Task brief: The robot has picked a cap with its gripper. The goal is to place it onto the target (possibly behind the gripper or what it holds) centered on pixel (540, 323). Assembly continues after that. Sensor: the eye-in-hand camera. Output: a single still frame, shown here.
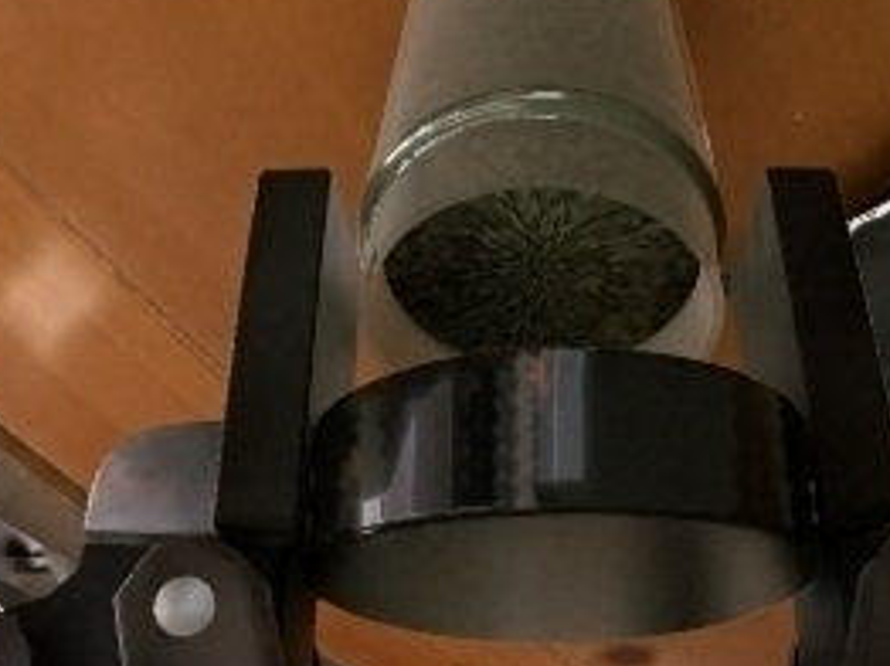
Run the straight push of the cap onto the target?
No. Swing the cap's back end 15° toward the camera, pivoting on its leading end. Move the cap 1.9 mm left and 5.4 mm away from the camera. Then push it straight on.
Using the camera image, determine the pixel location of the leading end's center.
(559, 461)
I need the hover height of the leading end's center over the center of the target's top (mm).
22.5
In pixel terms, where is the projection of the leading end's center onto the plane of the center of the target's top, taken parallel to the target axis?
(557, 287)
